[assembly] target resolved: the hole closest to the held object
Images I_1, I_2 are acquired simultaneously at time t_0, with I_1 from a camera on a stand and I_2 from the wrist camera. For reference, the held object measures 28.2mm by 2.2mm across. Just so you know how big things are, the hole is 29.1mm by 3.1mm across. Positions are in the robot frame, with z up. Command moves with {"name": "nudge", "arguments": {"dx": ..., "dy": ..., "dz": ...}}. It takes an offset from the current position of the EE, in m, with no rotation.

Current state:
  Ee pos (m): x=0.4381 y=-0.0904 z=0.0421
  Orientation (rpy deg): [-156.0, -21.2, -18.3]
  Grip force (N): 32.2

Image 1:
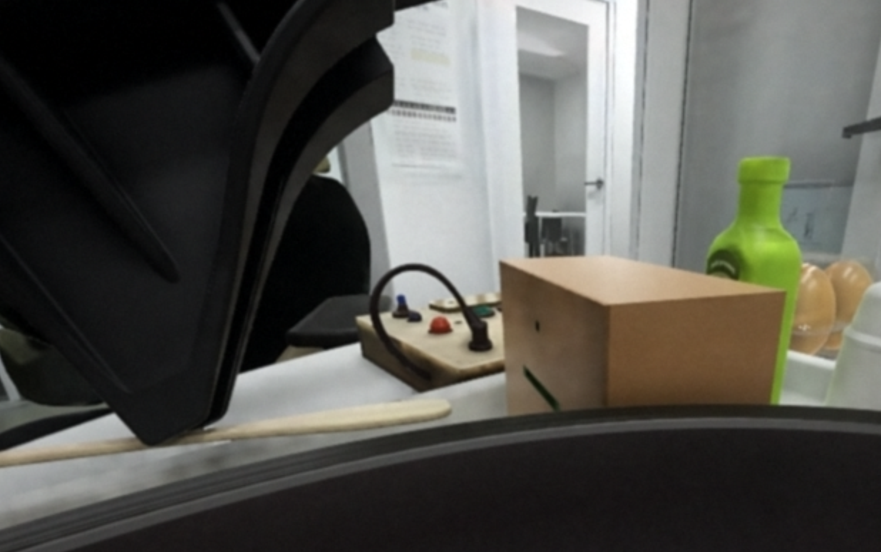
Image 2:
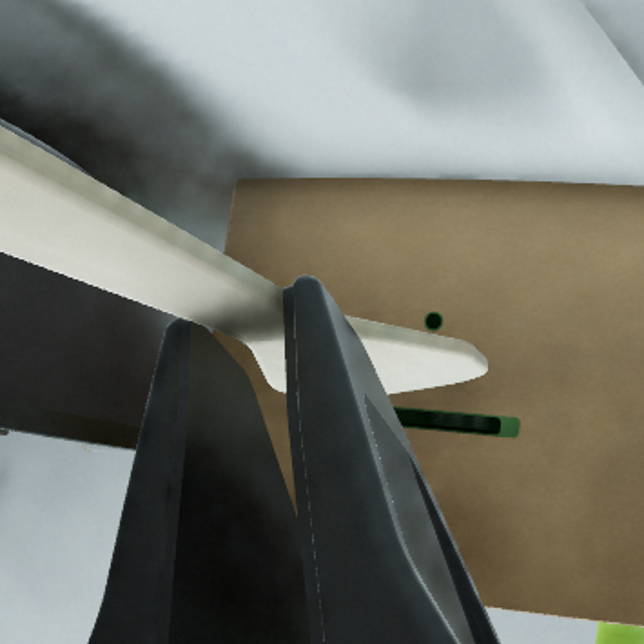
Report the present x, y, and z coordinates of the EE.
x=0.4381 y=-0.0904 z=0.0421
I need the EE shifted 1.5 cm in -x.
{"name": "nudge", "arguments": {"dx": -0.0150, "dy": 0.0000, "dz": 0.0000}}
